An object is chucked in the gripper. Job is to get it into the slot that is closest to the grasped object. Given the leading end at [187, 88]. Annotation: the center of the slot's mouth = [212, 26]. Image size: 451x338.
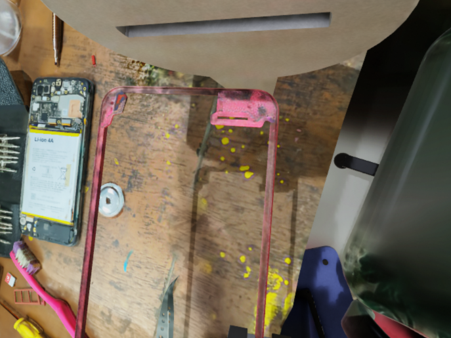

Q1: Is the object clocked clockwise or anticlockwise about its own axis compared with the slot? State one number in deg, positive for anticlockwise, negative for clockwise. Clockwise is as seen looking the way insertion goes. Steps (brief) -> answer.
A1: Across its leading end, its midline runs from [114, 86] to [269, 90]
Matched to the slot, that would run from [120, 90] to [268, 86]
So it's rolled about 8° clockwise
Answer: -8
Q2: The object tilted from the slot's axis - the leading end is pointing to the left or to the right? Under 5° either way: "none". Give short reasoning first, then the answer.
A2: Leading end at [187, 88]
50 mm back along its center line: [176, 209]
If it were straight, that would be at [174, 207]
The difference has a component of 2.4 px to the right
At about 2.44 px/mm, that's 2.4 / 2.44 = 1.0 mm
Its back end leans asin(1.0 / 50) = 1° that way, so its leading end points to the left
Answer: none
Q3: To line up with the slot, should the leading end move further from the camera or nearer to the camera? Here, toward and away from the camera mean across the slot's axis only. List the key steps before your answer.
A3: Leading end at [187, 88], slot at [212, 26]
Gap along the axis ≈ 19.2 mm
Pushed straight in, it lands at [192, 42]
Its miss has a component of 18.4 px further from the camera
Scale that way ≈ 1.17 px/mm
Offset = 18.4 / 1.17 = 15.7 mm
Answer: Nearer
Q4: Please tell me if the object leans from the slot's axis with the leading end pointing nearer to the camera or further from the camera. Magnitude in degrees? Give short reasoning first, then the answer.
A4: If it were straight, the object would be seen about 76° from end-on
It's seen about 72° from end-on
Its back end leans 76 - 72 = 4° nearer to the camera, so its leading end points further from the camera
Answer: 4° further
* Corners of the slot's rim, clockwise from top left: [113, 26], [333, 11], [330, 27], [127, 37]
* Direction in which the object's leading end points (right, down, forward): [0.09, -0.99, 0.06]
